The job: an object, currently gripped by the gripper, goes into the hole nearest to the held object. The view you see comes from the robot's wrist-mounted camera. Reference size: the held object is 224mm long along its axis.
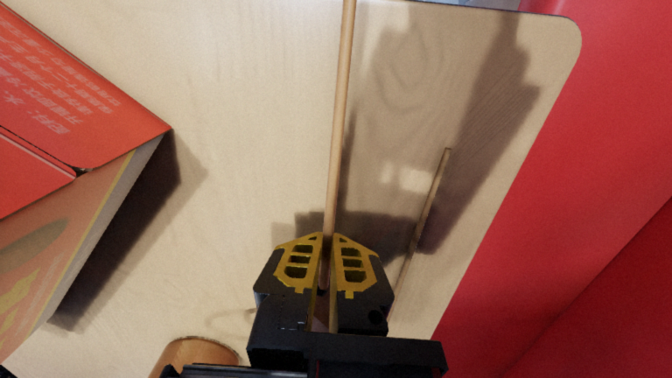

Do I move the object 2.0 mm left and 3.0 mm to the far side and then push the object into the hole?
Yes. It's already straight, so go ahead.
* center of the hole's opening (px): [320, 290]
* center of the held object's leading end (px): [323, 285]
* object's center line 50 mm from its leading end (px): [327, 236]
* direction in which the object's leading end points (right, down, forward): [-0.09, 0.85, 0.52]
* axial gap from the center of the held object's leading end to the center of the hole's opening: 10.1 mm
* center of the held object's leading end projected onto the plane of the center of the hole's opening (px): [322, 294]
